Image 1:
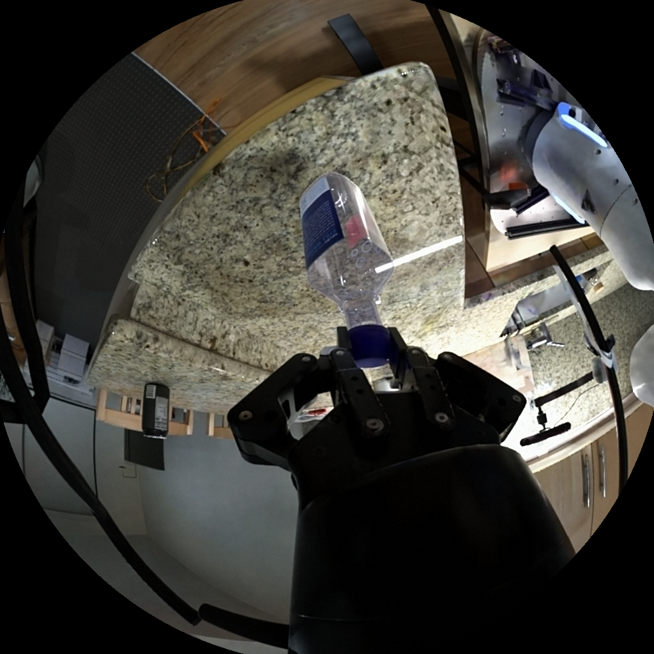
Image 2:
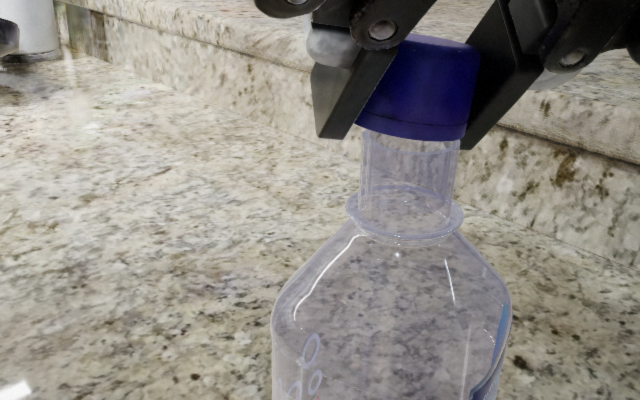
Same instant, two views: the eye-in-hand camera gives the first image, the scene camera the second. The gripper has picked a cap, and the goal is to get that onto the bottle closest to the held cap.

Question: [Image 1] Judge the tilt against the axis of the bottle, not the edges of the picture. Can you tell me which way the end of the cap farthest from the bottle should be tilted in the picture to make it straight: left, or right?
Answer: Right
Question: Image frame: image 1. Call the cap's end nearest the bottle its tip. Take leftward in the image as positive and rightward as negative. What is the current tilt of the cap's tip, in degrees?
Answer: -8°
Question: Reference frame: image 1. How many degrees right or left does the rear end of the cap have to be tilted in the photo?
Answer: 8° right.
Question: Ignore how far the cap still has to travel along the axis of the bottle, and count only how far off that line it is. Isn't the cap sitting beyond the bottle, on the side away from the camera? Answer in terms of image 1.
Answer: Yes
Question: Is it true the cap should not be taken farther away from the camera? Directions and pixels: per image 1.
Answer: Yes
